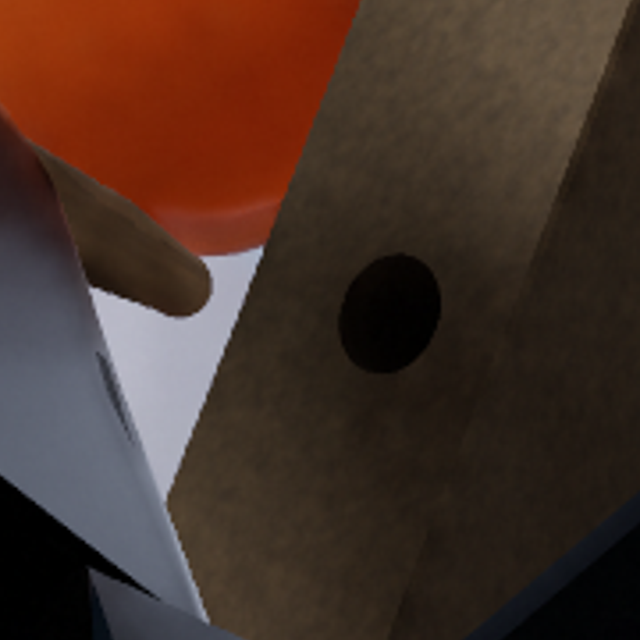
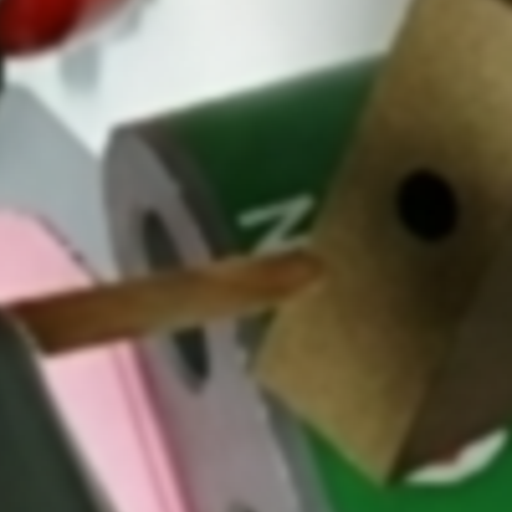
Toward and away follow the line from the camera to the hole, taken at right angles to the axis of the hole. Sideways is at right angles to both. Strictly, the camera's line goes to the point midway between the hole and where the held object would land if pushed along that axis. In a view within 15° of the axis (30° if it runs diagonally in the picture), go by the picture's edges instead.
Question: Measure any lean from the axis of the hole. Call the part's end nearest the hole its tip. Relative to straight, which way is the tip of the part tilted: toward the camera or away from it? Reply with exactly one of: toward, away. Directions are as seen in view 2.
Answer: away
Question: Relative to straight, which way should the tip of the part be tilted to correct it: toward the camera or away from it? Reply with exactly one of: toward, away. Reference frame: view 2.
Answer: toward
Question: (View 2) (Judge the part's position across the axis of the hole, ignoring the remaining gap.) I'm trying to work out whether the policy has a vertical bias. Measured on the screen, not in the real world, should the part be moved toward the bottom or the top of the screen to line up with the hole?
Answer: Top
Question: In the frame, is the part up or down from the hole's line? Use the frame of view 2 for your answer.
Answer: It's down from the line in the frame.
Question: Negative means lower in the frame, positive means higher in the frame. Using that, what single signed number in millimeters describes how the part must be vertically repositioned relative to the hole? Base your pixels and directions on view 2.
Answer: +2.9 mm
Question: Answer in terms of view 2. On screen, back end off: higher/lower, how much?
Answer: Higher, 3.3°
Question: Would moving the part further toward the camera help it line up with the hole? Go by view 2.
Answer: Yes
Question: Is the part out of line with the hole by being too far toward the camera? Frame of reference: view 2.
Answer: No
